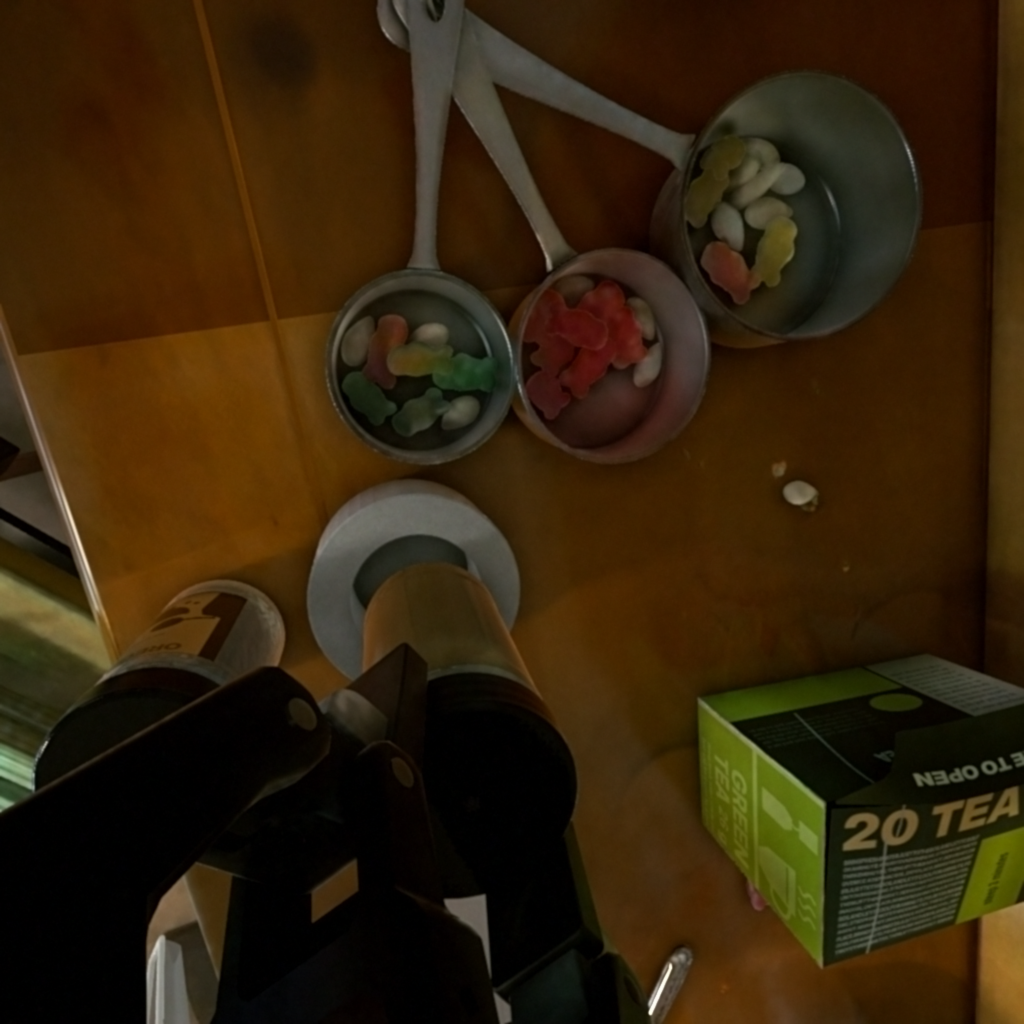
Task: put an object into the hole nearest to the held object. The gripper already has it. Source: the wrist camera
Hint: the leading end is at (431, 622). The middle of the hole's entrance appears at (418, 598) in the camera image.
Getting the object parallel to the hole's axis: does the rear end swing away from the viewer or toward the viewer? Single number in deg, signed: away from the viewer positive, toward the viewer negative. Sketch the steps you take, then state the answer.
If it were straight, the object would be seen about 22° from end-on
It's seen about 24° from end-on
Its rear end leans 24 - 22 = 2° away from the viewer, so its leading end points toward the viewer
=> -2

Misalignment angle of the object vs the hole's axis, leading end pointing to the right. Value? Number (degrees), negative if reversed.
2

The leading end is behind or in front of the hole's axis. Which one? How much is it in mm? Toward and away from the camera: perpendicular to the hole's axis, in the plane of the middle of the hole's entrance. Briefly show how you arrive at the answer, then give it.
Leading end at (431, 622), hole at (418, 598)
Gap along the axis ≈ 4.8 mm
Pushed straight in, it lands at (429, 617)
Its miss has a component of 22.0 px away from the viewer
Scale that way ≈ 2.77 px/mm
Offset = 22.0 / 2.77 = 7.9 mm
=> 7.9 mm behind
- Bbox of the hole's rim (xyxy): [350, 534, 481, 659]
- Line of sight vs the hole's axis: 19°
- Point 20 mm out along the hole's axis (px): (423, 618)
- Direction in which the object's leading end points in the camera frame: [-0.21, -0.23, 0.95]
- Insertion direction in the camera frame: [-0.24, -0.19, 0.95]
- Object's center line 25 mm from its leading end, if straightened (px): (440, 652)
